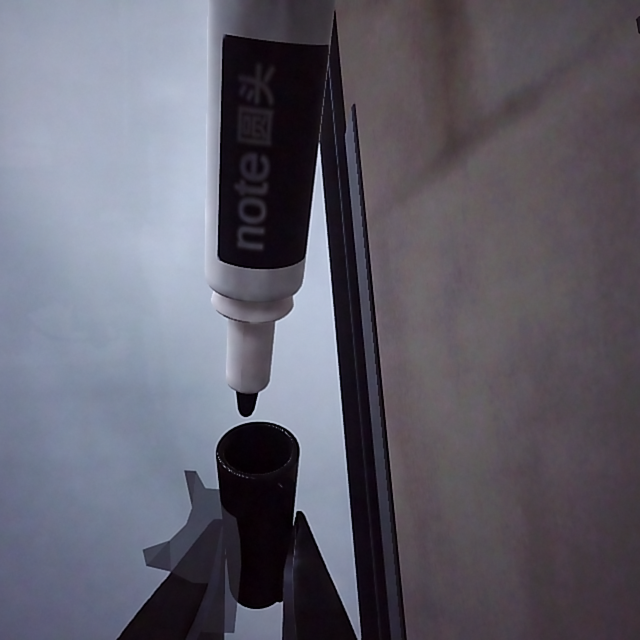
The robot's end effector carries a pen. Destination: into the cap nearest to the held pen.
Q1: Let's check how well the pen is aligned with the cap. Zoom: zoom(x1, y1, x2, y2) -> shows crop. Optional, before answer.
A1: zoom(120, 270, 370, 520)
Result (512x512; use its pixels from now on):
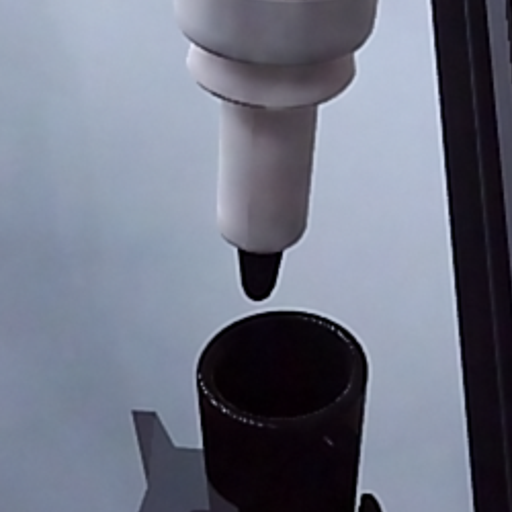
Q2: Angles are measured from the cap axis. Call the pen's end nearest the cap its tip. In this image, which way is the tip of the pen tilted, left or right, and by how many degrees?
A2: Left, 3 degrees
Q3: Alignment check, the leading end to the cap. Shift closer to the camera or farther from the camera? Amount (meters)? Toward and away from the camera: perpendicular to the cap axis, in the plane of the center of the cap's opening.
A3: Closer, 0.005 m
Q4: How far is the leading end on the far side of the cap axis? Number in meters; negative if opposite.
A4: 0.005
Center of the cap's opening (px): (282, 364)
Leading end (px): (257, 298)
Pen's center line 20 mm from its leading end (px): (270, 96)
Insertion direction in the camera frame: [-0.06, 0.86, 0.50]
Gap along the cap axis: 0.003 m
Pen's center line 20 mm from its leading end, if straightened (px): (256, 96)
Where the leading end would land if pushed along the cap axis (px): (257, 325)
